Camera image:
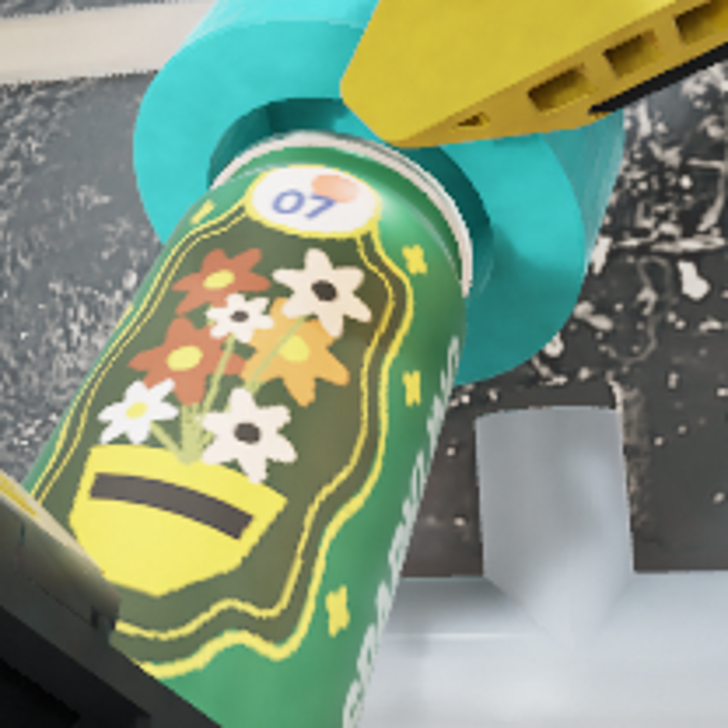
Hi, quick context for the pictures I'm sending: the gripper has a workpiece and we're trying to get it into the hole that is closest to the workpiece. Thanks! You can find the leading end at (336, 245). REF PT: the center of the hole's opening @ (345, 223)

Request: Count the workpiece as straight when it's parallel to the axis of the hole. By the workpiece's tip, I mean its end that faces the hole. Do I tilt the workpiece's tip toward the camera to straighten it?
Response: Yes.

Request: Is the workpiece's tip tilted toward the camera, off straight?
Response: No.

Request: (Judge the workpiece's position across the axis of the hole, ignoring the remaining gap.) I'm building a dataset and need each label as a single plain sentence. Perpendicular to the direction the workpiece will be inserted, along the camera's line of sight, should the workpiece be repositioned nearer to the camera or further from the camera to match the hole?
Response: It should be repositioned further from the camera.

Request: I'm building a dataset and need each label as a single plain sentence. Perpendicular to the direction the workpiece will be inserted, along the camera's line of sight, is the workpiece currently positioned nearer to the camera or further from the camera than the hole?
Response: It is positioned nearer to the camera.

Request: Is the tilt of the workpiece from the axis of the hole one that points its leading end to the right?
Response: No

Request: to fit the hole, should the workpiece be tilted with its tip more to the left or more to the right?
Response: right
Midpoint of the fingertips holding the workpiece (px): (141, 654)
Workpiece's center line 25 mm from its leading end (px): (299, 330)
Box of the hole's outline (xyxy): [208, 97, 494, 333]
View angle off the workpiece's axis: 40.7 degrees
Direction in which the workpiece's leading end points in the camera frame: [0.30, -0.60, 0.74]
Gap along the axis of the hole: 9.7 mm
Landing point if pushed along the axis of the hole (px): (353, 214)
